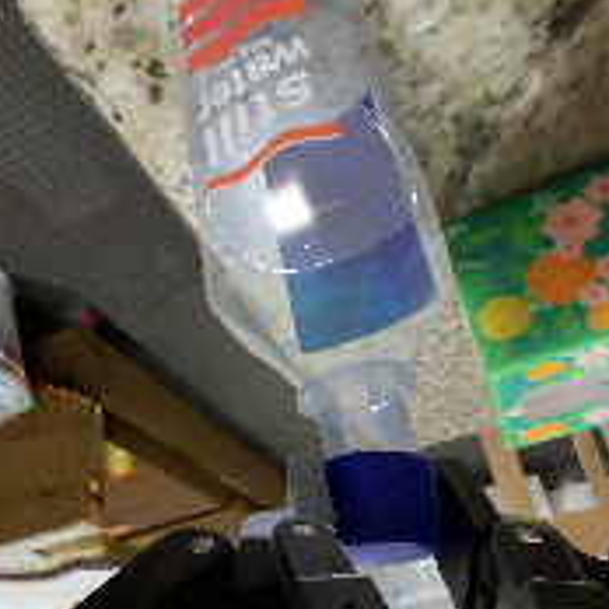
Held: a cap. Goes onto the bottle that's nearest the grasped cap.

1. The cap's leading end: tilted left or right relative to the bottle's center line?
right
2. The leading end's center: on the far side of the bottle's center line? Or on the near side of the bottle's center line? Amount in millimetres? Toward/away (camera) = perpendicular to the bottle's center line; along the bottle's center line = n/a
Hard to tell from this view: probably between 10 mm to the near side and 2 mm to the far side. A closer look or another angle would help.
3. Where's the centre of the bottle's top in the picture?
[373, 458]
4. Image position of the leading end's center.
[373, 472]
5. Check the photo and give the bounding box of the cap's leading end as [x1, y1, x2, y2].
[314, 449, 434, 491]
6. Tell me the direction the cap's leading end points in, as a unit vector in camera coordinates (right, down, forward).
[0.02, -0.90, 0.43]
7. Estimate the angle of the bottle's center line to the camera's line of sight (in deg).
70
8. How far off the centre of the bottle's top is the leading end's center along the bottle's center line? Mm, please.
4 mm
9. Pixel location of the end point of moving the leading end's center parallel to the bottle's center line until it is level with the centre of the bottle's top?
[369, 455]
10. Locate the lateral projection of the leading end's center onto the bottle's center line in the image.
[377, 475]
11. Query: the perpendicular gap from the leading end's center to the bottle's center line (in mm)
3
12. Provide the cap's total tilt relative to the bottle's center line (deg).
9
